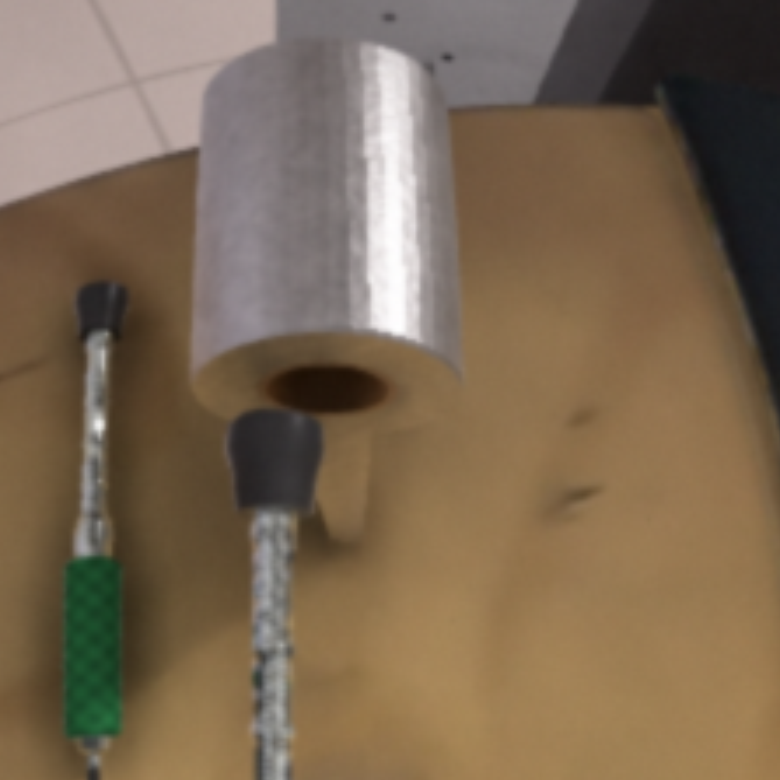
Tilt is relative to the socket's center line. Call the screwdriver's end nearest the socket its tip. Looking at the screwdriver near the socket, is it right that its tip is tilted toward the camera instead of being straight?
Yes
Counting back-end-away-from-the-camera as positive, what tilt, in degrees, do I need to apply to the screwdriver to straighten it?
-3.6 degrees
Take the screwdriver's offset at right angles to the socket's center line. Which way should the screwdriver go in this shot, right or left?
It should go right.
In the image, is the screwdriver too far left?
Yes
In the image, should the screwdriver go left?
No
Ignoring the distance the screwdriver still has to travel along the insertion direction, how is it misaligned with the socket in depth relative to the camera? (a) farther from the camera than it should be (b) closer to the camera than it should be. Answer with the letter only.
b
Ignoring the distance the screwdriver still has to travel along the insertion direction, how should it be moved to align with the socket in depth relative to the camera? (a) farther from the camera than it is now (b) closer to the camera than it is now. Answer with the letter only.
a
